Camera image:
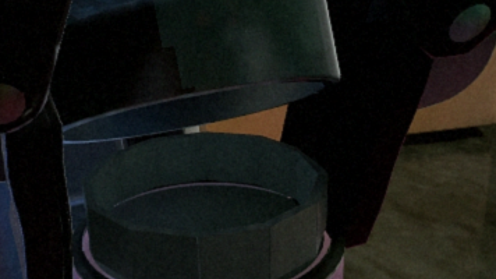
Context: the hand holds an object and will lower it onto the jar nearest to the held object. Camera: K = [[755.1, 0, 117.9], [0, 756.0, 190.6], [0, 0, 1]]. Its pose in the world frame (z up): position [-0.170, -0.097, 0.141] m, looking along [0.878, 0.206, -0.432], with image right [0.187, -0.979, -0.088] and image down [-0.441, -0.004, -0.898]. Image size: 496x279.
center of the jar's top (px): (202, 176)
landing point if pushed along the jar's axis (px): (192, 180)
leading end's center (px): (189, 114)
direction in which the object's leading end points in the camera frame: [0.18, 0.98, -0.02]
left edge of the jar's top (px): (81, 182)
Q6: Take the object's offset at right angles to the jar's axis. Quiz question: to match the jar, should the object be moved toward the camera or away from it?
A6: Away from it
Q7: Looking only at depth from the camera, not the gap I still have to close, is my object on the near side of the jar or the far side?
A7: It's on the near side.
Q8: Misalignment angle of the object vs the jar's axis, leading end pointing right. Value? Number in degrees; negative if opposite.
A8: 7.9
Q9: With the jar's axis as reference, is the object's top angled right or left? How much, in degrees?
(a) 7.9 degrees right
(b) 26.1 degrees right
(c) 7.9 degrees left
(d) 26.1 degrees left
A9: c
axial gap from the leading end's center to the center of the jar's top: 11 mm
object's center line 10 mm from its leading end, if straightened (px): (185, 47)
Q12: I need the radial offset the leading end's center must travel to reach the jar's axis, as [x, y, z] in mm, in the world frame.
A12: [1.4, -1.3, 0.0]
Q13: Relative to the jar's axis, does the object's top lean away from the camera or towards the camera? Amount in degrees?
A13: away, 26.3 degrees
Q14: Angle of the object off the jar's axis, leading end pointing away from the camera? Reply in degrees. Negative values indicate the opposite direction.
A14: -26.3
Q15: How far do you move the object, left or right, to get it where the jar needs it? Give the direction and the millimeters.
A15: 1 mm right
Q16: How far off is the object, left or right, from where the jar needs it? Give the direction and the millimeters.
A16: 1 mm left
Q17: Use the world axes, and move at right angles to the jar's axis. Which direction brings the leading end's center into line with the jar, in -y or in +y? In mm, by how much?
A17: -y, 1 mm
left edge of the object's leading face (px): (45, 142)
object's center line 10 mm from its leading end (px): (176, 47)
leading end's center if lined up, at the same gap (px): (199, 111)
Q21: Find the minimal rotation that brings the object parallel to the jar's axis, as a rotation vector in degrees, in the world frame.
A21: [11, -25, 0]
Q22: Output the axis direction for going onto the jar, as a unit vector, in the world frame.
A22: [0.00, 0.00, -1.00]
